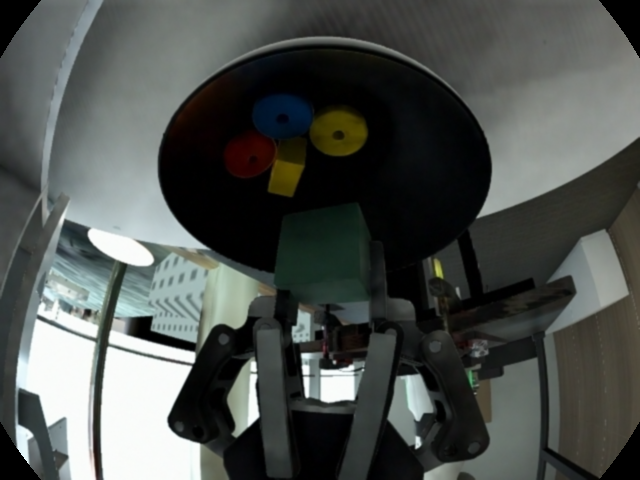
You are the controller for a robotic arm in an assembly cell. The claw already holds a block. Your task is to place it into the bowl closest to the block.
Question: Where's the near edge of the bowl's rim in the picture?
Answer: (321, 50)

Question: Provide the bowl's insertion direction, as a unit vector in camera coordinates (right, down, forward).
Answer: [0.02, -0.87, 0.50]

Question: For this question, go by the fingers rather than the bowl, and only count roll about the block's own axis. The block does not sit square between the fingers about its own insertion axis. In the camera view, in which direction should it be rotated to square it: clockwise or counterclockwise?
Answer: Clockwise

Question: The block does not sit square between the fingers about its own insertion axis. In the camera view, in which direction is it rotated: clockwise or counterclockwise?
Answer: Counterclockwise

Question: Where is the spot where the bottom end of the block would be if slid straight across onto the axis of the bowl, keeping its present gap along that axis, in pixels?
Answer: (323, 225)

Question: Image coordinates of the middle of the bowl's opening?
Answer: (323, 219)

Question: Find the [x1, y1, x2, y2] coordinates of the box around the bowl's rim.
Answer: [160, 50, 488, 278]

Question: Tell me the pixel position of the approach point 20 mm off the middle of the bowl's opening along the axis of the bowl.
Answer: (323, 254)

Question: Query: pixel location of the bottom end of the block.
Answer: (329, 225)

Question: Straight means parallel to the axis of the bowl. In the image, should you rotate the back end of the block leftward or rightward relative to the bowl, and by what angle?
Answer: Rightward, 2°

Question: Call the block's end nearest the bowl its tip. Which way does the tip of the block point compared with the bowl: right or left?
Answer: Right

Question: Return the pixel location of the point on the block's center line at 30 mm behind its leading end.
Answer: (326, 282)

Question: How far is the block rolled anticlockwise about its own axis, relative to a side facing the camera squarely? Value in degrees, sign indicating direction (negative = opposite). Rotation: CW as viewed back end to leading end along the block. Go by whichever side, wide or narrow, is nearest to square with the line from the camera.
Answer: 20

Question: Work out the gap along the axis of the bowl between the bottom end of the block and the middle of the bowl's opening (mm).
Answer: 4 mm

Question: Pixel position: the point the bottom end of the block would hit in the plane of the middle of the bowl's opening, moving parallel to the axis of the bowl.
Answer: (329, 219)

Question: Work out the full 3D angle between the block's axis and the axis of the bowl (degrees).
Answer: 2°
